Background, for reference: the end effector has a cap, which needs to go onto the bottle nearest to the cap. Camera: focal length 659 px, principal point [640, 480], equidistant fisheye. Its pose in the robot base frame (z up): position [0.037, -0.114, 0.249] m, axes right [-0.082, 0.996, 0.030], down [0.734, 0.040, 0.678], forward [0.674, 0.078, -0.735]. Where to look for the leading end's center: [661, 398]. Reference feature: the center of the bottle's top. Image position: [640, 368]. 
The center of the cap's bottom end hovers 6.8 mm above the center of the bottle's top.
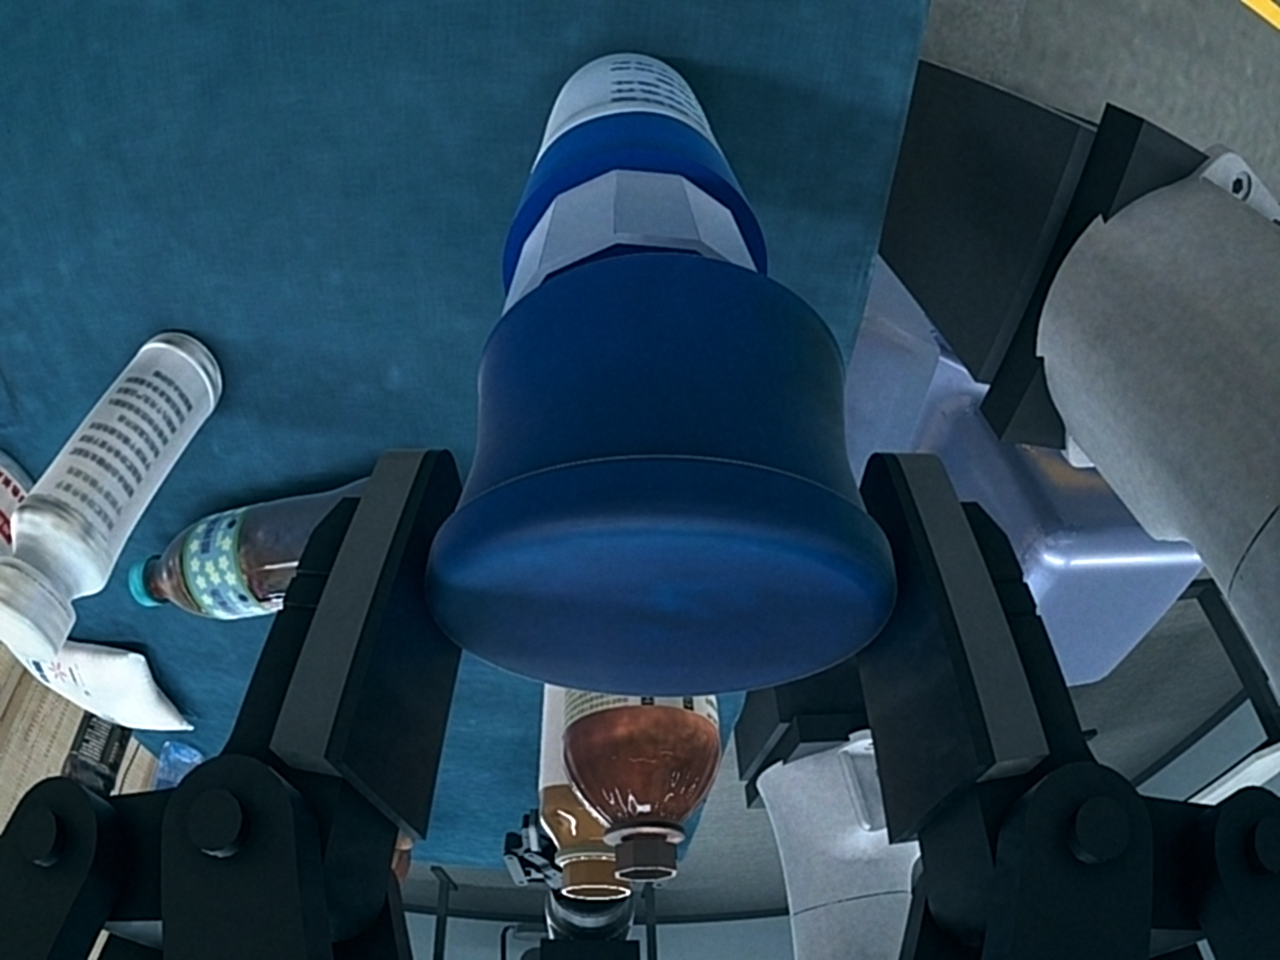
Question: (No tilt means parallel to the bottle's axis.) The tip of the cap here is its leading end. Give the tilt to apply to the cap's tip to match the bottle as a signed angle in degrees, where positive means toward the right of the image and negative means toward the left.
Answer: -4°
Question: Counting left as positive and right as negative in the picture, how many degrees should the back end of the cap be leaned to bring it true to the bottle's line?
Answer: -4°
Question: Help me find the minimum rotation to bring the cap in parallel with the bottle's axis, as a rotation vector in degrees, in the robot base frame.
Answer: [-2, -14, 0]
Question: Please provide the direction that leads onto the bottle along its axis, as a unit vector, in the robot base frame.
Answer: [0.00, 0.00, -1.00]
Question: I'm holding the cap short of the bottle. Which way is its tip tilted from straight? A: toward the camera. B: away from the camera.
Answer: A
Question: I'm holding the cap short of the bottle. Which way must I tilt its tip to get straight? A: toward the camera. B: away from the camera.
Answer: B
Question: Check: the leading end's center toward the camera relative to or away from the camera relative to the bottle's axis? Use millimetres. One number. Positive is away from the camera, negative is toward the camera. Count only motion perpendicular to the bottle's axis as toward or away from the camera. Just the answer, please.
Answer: 0
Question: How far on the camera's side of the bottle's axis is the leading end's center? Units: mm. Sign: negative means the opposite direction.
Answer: 0
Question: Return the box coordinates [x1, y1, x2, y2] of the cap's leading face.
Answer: [479, 250, 843, 496]
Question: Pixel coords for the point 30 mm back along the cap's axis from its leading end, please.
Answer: [660, 620]
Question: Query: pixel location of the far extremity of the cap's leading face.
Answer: [669, 497]
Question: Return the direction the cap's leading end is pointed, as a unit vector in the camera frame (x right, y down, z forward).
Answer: [0.02, -0.83, 0.56]
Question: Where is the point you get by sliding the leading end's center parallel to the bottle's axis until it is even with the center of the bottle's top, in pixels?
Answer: [658, 369]
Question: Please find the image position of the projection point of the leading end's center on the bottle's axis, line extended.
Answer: [642, 397]
